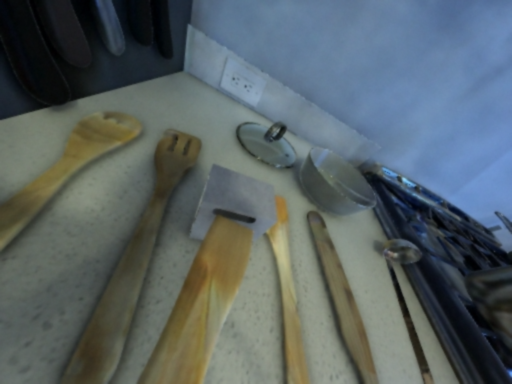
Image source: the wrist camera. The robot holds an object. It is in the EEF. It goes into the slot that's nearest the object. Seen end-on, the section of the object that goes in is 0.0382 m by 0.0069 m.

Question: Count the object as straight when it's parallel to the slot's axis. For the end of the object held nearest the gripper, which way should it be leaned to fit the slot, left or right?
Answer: right

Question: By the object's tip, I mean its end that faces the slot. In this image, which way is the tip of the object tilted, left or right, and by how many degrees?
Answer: Right, 6.3 degrees

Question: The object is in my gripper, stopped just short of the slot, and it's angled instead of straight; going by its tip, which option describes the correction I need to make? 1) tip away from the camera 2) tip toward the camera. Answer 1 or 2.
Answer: 2

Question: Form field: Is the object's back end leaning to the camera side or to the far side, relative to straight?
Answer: The back end leans 24.0° to the camera side.

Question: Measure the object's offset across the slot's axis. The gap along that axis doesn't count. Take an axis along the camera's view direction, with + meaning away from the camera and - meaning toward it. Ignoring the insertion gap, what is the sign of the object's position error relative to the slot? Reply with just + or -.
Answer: +

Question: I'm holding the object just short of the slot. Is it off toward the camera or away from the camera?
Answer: It's off away from the camera.
